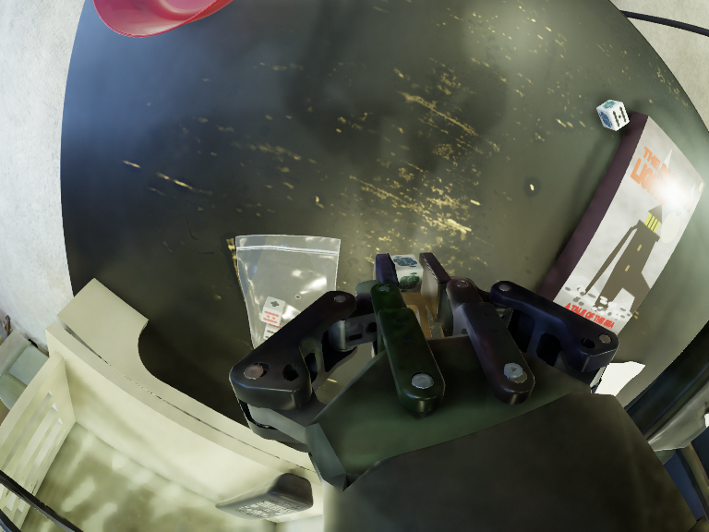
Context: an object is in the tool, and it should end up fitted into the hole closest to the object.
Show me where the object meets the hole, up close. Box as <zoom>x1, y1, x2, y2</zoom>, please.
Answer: <zoom>350, 240, 470, 360</zoom>
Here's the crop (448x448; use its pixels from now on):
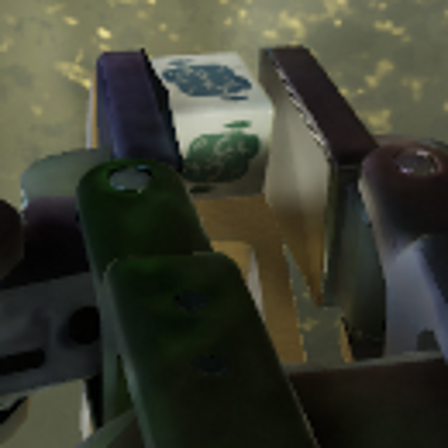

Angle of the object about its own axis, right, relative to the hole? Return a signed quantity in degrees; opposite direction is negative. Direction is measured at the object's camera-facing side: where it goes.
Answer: 13

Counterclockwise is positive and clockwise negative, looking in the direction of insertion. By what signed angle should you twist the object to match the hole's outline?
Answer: -13°

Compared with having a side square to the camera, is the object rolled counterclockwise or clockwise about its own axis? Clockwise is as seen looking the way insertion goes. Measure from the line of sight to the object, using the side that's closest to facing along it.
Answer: counterclockwise

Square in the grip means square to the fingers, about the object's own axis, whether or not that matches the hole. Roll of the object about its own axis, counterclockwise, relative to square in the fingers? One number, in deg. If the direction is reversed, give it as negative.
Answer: 8

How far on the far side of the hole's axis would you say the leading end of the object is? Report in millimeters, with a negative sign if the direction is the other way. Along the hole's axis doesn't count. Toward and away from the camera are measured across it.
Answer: 4.3

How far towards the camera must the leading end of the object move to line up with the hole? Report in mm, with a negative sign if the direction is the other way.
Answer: 4.3

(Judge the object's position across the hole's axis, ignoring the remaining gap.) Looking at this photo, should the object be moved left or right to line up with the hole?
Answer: It should be moved right.

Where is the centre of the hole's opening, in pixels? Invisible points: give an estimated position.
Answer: (194,281)

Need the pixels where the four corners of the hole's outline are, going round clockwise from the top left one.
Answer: (126,237), (252,242), (267,328), (129,323)

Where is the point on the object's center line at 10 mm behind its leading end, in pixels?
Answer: (203,114)

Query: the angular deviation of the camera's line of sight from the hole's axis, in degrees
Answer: 50

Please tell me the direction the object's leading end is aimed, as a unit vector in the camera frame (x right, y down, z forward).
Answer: [-0.03, 0.85, 0.52]

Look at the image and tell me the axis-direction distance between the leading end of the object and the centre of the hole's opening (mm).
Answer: 17.2

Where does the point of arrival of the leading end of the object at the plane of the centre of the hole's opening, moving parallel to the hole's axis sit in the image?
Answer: (184,262)

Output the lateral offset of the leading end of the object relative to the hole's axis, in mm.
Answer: 4.8
